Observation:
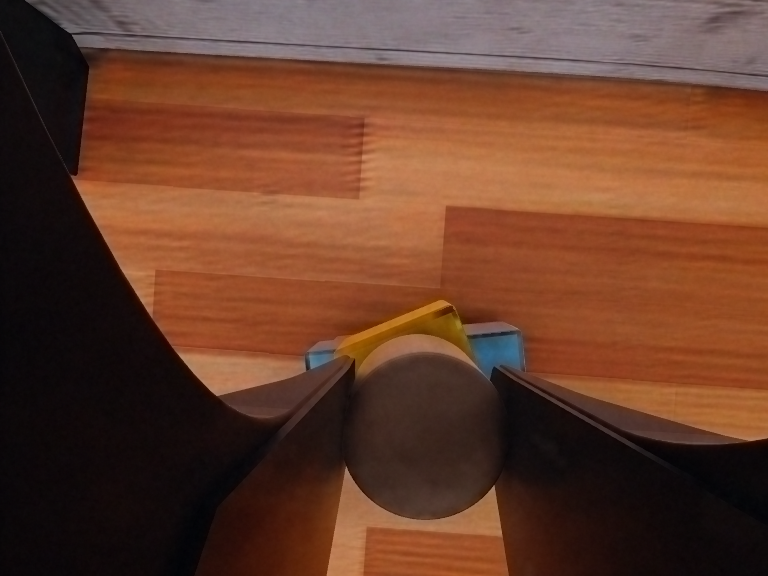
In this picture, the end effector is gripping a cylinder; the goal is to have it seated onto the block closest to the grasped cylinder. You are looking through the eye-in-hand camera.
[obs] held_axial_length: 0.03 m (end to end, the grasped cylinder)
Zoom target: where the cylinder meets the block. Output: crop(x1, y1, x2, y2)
crop(270, 230, 580, 540)
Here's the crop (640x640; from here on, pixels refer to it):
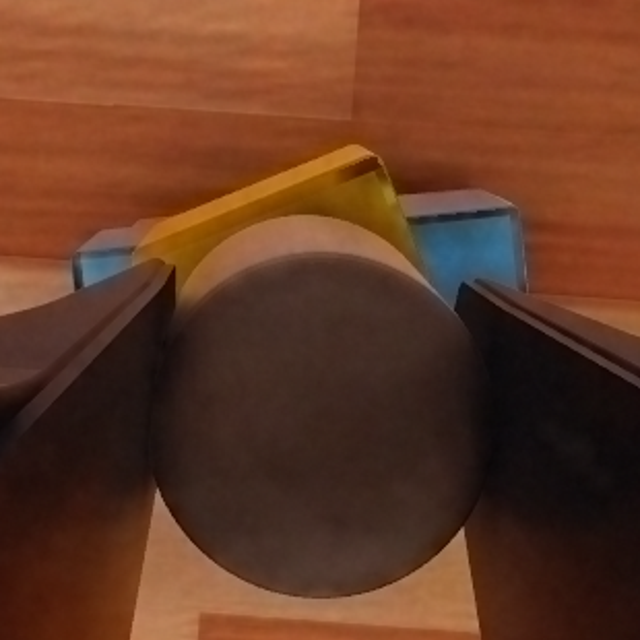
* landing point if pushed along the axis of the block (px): [302, 342]
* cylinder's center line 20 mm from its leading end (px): [313, 397]
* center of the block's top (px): [303, 326]
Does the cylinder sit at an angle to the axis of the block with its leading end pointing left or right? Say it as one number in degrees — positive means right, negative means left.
-0.3
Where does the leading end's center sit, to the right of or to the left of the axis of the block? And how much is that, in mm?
0.0 mm
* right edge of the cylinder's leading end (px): [442, 351]
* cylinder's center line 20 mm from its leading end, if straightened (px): [312, 396]
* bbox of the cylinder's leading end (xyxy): [167, 214, 442, 487]
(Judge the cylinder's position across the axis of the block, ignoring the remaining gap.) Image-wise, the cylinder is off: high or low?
Low
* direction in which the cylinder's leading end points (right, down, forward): [0.01, -0.03, 1.00]
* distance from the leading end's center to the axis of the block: 1.8 mm
